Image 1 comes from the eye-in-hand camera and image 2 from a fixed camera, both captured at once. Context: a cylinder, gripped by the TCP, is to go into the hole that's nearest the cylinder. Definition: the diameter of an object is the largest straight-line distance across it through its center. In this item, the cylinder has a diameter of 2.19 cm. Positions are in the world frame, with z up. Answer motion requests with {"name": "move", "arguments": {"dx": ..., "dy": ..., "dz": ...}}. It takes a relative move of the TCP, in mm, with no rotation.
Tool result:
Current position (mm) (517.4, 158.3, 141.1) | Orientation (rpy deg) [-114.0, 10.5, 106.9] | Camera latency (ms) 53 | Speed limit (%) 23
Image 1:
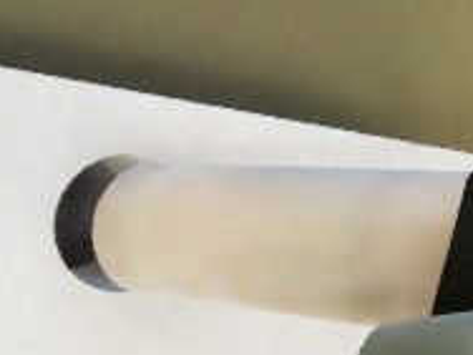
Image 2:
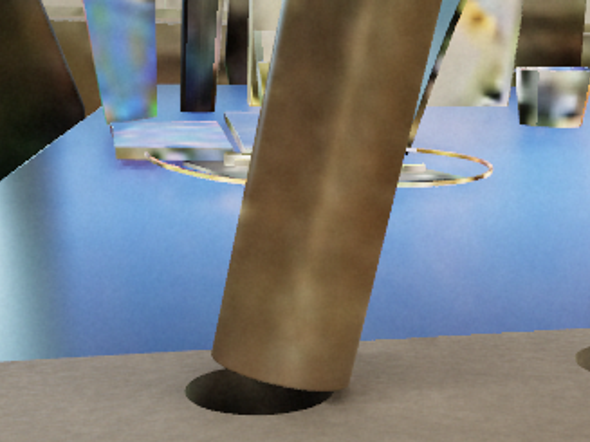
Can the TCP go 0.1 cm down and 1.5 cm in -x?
{"name": "move", "arguments": {"dx": -15.0, "dy": 0.0, "dz": -1.0}}
